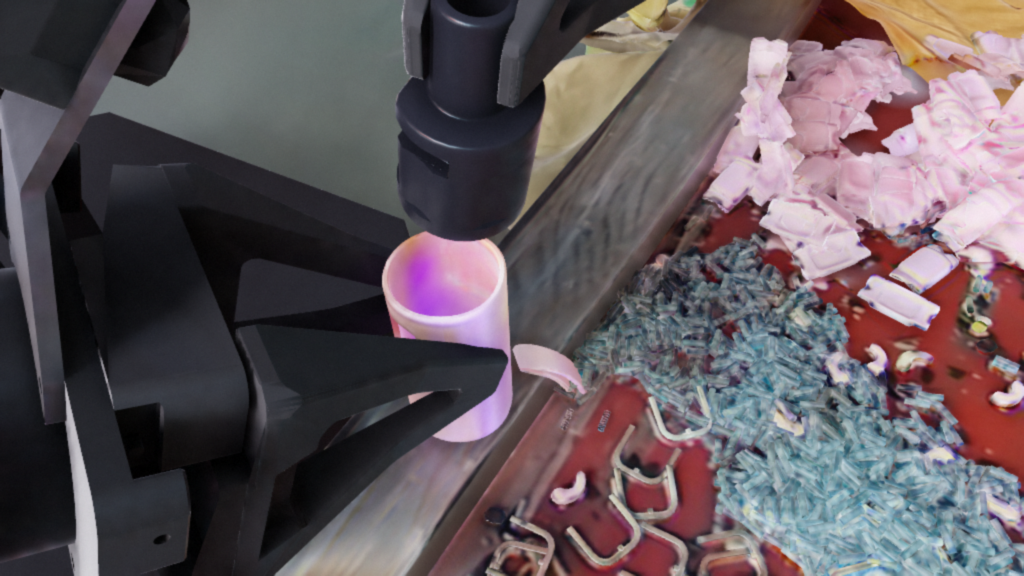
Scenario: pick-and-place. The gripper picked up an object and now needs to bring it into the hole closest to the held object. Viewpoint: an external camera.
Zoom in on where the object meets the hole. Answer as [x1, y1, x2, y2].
[150, 0, 650, 500]
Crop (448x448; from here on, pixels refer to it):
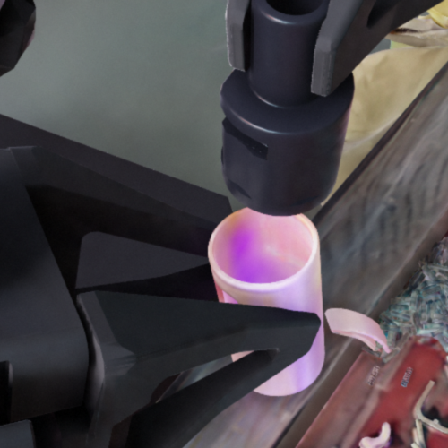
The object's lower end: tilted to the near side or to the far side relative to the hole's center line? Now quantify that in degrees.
far side, 13.4 degrees
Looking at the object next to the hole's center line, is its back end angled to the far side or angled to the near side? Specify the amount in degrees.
near side, 13.4 degrees
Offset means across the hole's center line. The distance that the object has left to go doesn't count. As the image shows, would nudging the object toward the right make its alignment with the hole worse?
Yes
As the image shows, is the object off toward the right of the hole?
Yes
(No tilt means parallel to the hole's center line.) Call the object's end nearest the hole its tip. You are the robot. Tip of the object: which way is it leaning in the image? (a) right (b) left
b
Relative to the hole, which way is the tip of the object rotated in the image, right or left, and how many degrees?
Left, 5.6 degrees
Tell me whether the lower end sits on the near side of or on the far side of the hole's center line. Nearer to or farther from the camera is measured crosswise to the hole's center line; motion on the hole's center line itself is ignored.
near side
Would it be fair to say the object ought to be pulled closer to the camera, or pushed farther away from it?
pushed
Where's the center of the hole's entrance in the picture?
(263, 243)
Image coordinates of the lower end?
(279, 168)
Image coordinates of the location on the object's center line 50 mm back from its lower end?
(292, 5)
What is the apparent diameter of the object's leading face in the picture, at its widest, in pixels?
116 px
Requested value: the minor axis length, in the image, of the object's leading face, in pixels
95 px
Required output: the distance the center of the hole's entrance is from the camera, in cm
19.7 cm
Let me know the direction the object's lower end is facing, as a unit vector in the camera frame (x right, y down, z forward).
[-0.10, 0.46, 0.88]
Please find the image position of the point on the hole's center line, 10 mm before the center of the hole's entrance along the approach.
(260, 218)
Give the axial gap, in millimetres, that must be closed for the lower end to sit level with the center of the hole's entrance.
33 mm
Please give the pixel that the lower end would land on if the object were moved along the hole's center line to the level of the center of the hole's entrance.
(289, 257)
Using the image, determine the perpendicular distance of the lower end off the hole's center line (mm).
9 mm
